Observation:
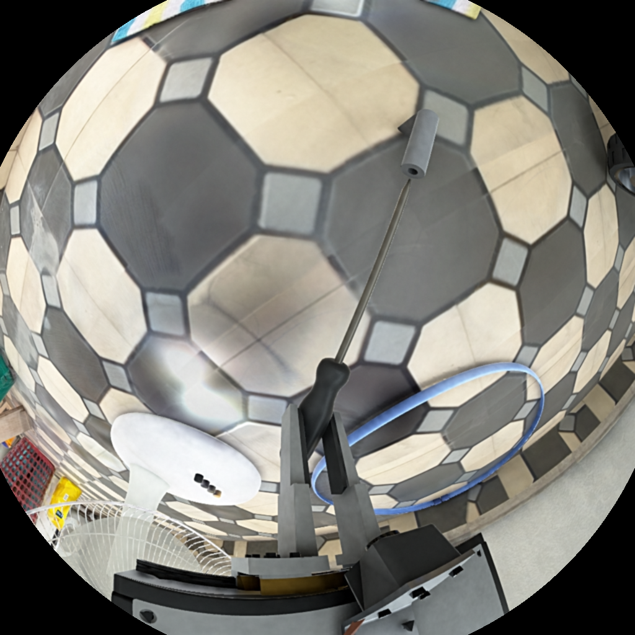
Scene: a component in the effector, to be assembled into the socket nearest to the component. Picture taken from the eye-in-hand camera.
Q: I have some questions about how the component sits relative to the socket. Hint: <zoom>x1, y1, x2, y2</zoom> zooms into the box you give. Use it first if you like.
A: <zoom>370, 150, 470, 250</zoom>
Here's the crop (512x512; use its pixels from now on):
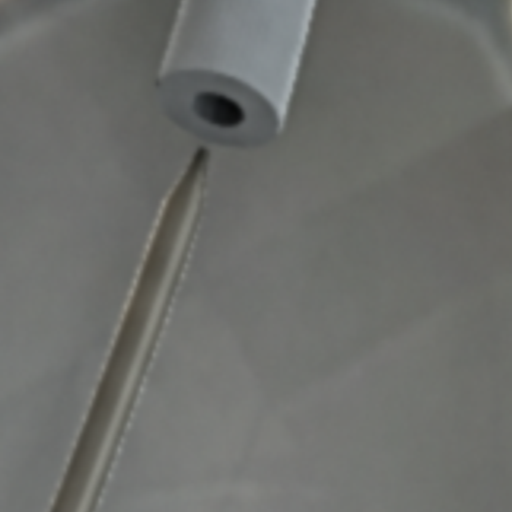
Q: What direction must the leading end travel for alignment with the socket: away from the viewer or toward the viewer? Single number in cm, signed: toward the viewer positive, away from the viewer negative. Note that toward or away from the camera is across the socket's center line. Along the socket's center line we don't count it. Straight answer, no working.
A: 0.5
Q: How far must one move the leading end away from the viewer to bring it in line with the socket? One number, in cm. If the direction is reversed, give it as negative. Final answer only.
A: -0.5
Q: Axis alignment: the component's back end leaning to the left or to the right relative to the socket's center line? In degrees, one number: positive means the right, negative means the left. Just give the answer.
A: -1
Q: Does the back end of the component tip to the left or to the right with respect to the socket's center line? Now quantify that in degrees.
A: 1° left
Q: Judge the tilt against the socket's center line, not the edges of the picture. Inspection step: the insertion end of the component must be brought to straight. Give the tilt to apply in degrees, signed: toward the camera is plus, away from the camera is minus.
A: -2°
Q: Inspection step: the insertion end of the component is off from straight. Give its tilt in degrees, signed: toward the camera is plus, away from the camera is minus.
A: 2°
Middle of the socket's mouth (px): (217, 109)
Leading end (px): (203, 150)
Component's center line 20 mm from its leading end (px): (149, 303)
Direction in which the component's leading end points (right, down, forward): [0.37, -0.92, -0.12]
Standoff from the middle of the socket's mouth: 0.2 cm
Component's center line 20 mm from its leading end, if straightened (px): (155, 303)
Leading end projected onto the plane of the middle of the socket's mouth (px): (208, 134)
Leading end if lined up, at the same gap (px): (212, 126)
